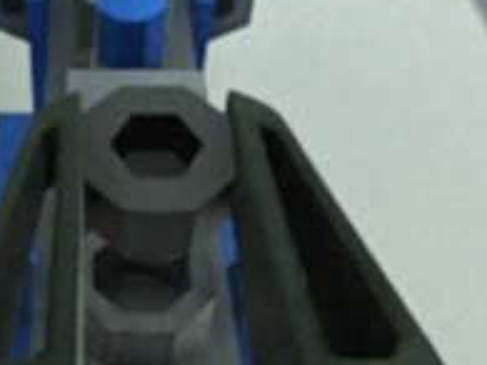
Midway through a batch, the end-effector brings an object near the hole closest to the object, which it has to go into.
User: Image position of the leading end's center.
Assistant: [148, 222]

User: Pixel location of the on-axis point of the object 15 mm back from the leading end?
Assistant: [154, 168]

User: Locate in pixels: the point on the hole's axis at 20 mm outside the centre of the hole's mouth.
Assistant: [148, 198]

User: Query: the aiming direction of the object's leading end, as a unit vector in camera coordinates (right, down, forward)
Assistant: [0.00, 0.64, 0.77]

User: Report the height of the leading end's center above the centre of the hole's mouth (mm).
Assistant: 13.5 mm

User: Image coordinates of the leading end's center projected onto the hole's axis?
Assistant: [145, 223]

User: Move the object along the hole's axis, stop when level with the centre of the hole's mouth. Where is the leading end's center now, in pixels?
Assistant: [143, 270]

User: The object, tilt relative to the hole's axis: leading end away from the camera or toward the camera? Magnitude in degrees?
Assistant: away, 5°

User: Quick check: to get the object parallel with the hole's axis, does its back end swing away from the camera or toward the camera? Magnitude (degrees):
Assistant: away, 5°

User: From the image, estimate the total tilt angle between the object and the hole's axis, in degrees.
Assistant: 5°
